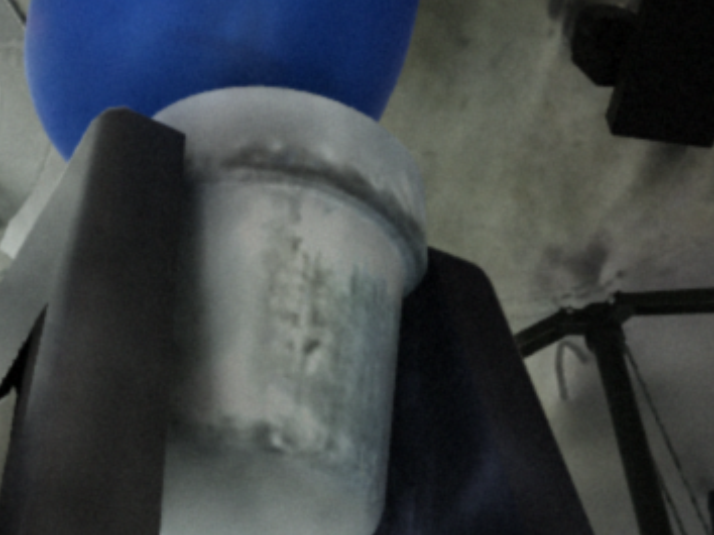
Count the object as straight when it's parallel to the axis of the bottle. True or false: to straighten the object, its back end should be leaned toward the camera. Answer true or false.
true

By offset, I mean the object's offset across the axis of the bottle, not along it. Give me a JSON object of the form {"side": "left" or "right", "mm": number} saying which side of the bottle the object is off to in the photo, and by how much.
{"side": "right", "mm": 7.2}

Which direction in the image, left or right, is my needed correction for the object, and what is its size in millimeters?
Left, 7.2 mm

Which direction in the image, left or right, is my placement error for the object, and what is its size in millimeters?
Right, 7.2 mm

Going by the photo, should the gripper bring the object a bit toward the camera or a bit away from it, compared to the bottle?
A bit toward the camera, 2.3 mm.
